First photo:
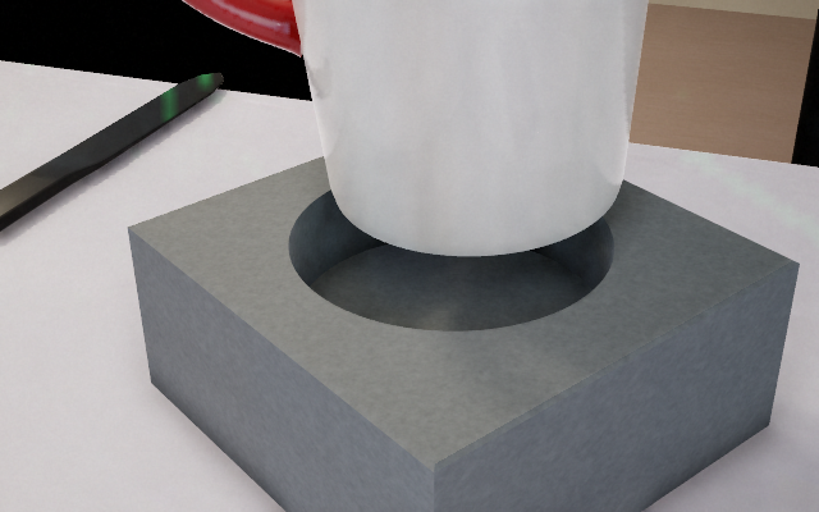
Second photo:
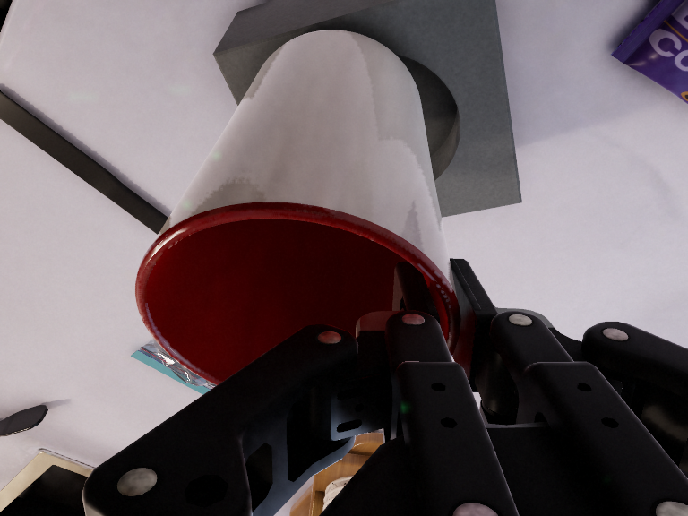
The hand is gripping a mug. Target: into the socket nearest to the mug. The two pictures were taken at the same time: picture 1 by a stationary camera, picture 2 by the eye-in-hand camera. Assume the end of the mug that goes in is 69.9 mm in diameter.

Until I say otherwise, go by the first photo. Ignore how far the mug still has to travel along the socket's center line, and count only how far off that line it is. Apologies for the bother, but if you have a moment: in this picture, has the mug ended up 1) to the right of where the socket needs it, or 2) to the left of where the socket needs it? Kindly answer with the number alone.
1
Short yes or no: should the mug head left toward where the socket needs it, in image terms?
Yes
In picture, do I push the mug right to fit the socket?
No
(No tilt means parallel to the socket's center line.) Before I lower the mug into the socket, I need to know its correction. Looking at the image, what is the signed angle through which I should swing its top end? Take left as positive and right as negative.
-2.8°
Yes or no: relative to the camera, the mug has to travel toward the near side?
Yes
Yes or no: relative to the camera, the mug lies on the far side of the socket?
Yes
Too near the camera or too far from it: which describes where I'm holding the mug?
Too far from it.
